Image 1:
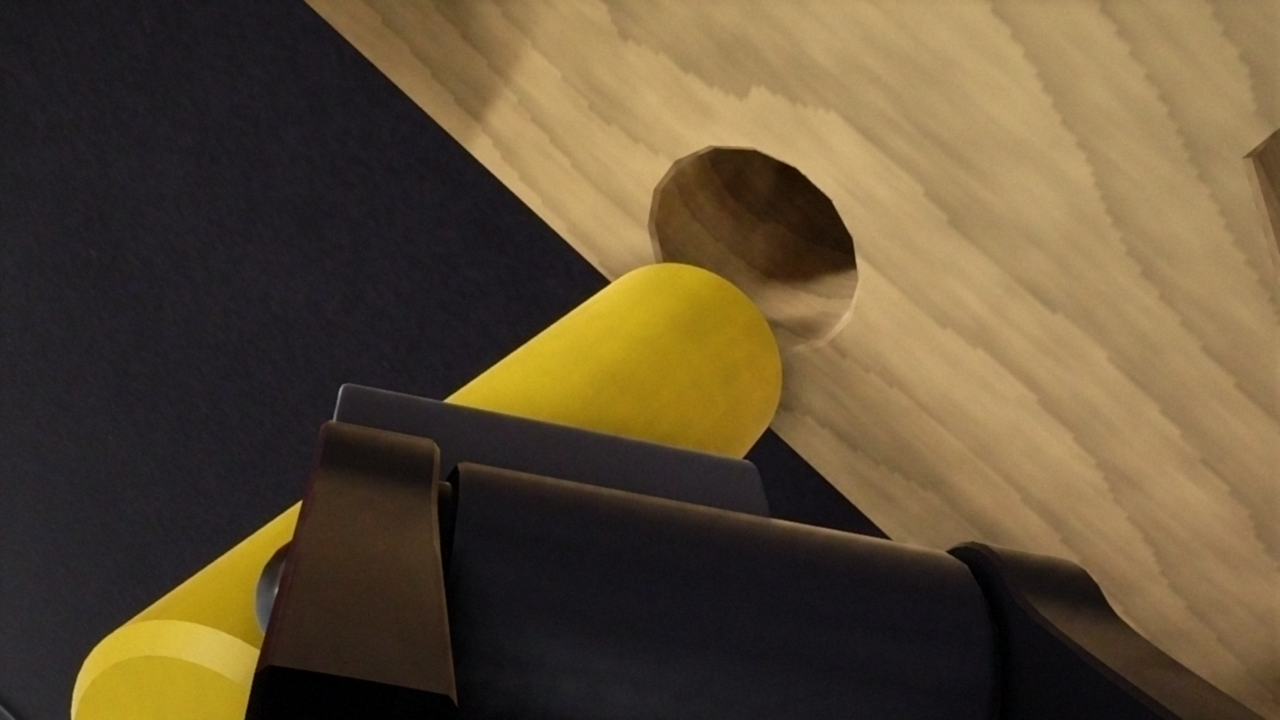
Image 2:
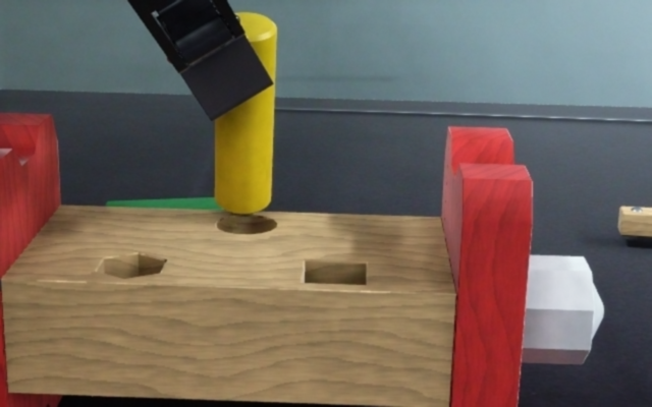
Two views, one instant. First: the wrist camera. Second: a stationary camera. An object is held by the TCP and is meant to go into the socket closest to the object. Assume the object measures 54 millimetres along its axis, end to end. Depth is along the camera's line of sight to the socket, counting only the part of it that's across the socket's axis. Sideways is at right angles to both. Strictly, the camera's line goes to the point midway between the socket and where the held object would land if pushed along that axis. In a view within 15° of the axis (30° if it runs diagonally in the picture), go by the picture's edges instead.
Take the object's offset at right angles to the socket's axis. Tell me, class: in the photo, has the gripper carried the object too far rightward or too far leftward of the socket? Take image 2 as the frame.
It has carried it too far leftward.
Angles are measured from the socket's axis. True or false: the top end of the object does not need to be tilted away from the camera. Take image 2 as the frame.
False
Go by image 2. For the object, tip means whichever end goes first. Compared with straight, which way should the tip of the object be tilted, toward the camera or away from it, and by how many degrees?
Toward the camera, 17°
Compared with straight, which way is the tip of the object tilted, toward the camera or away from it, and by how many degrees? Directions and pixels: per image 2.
Away from the camera, 17°
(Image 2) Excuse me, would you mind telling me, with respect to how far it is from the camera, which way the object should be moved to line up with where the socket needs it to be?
Nearer the camera
